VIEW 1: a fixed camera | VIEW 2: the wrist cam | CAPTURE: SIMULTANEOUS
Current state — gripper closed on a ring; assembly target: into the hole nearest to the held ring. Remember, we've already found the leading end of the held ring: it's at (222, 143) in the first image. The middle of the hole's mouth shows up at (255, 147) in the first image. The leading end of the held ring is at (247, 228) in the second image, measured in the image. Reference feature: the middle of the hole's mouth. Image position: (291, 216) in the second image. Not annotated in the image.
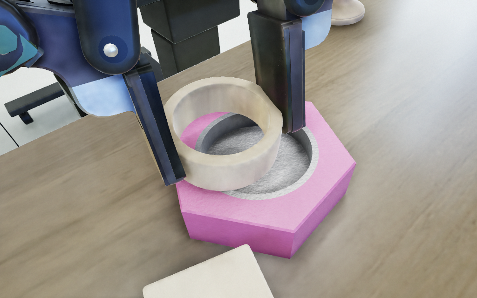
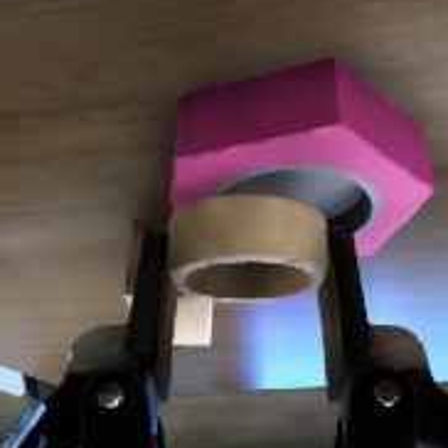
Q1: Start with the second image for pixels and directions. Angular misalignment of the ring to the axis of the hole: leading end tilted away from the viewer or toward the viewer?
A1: Toward
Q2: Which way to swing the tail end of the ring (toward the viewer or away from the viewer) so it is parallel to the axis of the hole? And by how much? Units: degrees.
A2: 6 degrees toward
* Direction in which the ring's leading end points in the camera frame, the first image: [-0.01, 0.61, 0.79]
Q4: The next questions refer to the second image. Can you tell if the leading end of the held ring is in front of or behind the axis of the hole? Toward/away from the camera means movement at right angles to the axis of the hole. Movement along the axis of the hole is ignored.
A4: In front
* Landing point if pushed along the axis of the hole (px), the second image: (247, 209)
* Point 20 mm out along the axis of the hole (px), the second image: (294, 284)
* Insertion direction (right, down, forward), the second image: [-0.01, -0.90, 0.44]
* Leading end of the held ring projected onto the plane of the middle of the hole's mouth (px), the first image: (224, 153)
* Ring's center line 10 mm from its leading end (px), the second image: (247, 264)
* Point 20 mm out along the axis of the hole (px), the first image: (255, 107)
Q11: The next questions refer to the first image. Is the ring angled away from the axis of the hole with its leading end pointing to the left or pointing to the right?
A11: Left
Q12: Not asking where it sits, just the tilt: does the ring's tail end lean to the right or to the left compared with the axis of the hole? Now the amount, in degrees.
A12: 3 degrees right
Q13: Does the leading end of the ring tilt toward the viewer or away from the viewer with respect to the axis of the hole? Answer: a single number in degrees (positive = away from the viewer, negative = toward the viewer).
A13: 5
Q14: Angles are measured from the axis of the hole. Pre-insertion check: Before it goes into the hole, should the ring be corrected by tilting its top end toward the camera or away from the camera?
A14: Its top end should be tilted 5° away from the camera.
